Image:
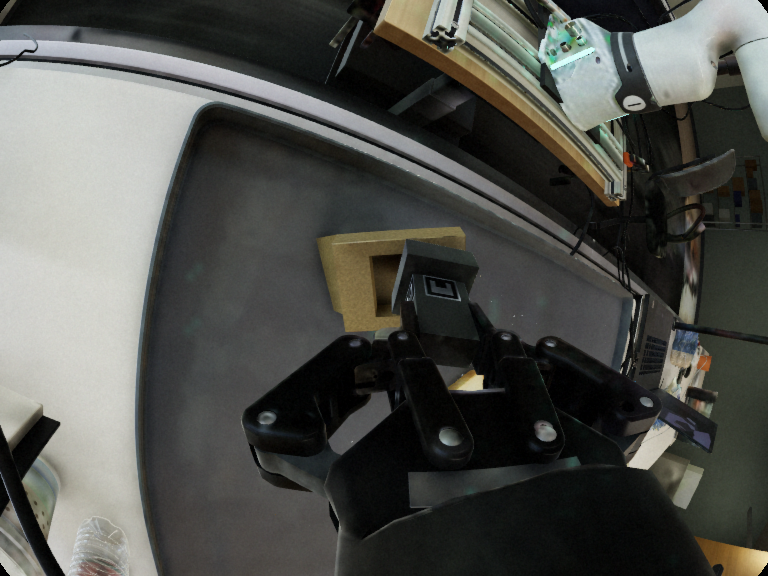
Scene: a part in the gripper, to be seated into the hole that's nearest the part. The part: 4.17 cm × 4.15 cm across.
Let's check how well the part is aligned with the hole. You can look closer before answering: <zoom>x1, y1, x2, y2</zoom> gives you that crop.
<zoom>370, 200, 590, 420</zoom>
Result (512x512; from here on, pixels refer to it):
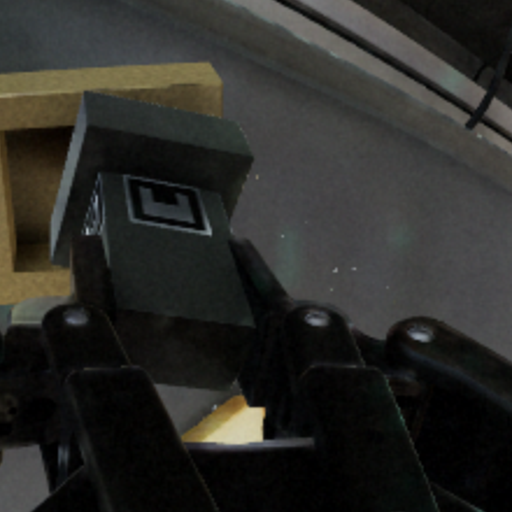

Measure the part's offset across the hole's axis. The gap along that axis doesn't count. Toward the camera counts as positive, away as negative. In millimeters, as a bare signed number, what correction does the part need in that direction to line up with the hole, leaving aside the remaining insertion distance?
-8.8

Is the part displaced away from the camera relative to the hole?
No

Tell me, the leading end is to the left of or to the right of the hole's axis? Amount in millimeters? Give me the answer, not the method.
Right, 16.5 mm

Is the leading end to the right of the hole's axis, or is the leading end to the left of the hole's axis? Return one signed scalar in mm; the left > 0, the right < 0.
-16.5

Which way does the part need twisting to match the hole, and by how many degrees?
Counterclockwise, 16°

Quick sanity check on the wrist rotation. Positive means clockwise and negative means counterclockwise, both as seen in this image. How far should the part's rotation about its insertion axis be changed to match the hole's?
-16°

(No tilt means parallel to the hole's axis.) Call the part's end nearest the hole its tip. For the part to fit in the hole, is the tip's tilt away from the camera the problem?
No

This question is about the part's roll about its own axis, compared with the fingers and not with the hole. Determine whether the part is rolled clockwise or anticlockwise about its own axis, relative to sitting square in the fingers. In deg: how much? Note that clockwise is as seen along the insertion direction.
Clockwise, 10°

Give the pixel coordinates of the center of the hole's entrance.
[84, 200]

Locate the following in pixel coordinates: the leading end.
[142, 173]

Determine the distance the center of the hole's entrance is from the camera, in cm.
21.2 cm

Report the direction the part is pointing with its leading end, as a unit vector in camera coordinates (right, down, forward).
[0.02, -0.56, 0.83]

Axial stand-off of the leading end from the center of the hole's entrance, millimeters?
6.6 mm

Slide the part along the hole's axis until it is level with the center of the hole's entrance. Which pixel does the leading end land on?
[139, 163]

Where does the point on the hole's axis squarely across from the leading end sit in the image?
[85, 210]
